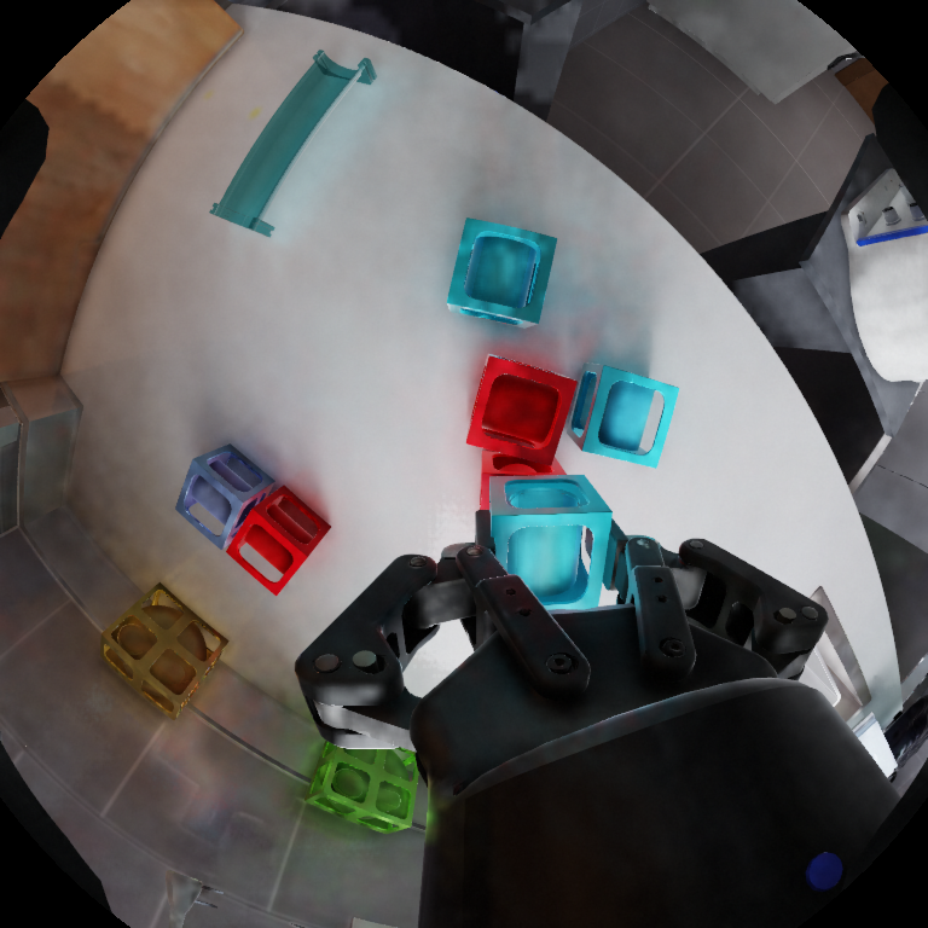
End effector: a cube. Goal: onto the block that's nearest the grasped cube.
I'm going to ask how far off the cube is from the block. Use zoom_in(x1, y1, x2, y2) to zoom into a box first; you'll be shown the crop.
zoom_in(420, 370, 630, 580)
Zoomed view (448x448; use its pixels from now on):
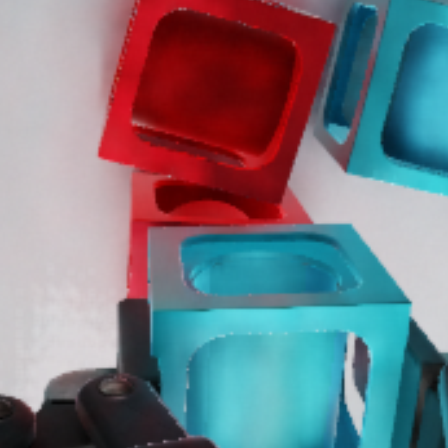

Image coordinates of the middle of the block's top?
(220, 310)

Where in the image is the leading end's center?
(247, 319)

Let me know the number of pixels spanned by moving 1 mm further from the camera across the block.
3.7

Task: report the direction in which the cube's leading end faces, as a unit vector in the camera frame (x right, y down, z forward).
[0.01, -0.28, 0.96]

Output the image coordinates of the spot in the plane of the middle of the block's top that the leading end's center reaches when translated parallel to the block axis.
(238, 290)

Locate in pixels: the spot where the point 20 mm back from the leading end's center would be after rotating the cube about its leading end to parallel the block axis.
(259, 359)

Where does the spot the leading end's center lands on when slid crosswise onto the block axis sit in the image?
(227, 340)

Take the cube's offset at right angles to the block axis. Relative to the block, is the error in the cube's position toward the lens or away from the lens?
Toward the lens

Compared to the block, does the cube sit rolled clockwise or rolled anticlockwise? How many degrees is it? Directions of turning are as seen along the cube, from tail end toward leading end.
Anticlockwise, 2°

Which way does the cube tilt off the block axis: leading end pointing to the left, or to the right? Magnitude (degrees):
Left, 1°

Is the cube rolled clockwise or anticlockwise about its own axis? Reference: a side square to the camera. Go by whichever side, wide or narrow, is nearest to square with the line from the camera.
Clockwise
